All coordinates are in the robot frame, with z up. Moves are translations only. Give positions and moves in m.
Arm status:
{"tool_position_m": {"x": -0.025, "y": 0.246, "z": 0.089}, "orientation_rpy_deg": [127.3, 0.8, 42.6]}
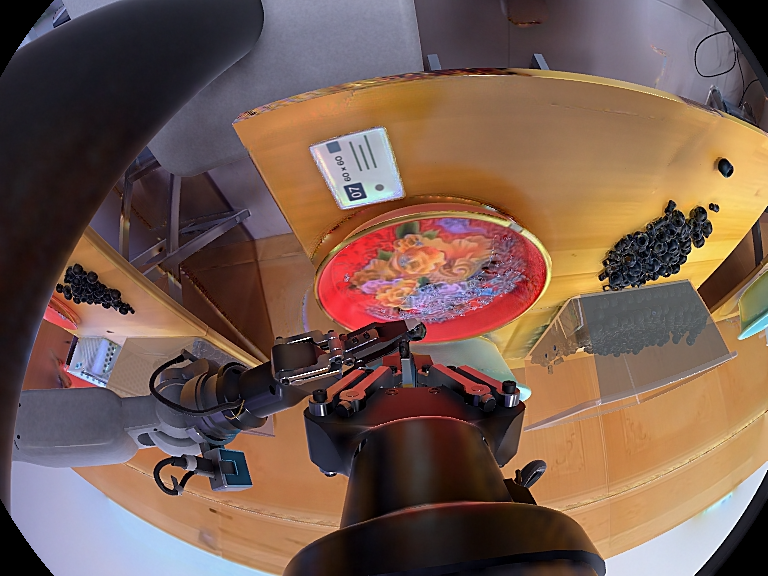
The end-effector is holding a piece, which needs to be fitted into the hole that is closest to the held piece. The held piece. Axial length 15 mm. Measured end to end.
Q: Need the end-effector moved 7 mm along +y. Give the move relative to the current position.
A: {"x": 0.000, "y": 0.007, "z": 0.000}
